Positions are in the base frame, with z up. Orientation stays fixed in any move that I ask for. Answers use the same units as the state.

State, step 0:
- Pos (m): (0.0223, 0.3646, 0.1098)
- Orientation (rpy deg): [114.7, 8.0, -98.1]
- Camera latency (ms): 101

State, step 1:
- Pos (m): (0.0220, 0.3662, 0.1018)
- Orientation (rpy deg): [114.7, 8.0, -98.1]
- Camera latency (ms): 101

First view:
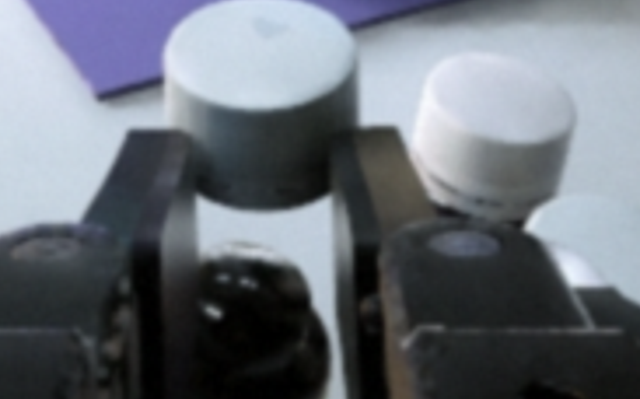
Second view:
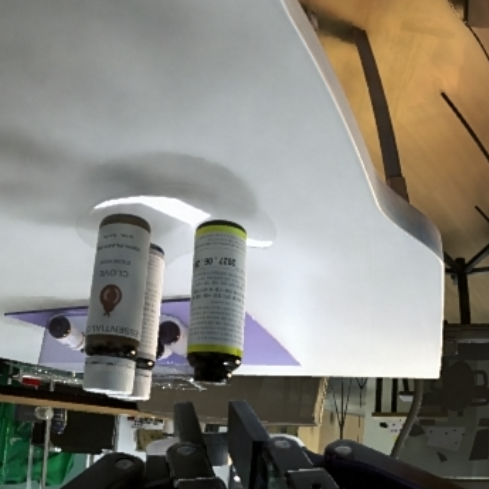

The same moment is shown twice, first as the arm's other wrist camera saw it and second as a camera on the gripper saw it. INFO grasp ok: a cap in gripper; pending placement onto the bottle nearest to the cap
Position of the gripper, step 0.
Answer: (0.0223, 0.3646, 0.1098)

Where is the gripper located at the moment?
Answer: (0.0220, 0.3662, 0.1018)
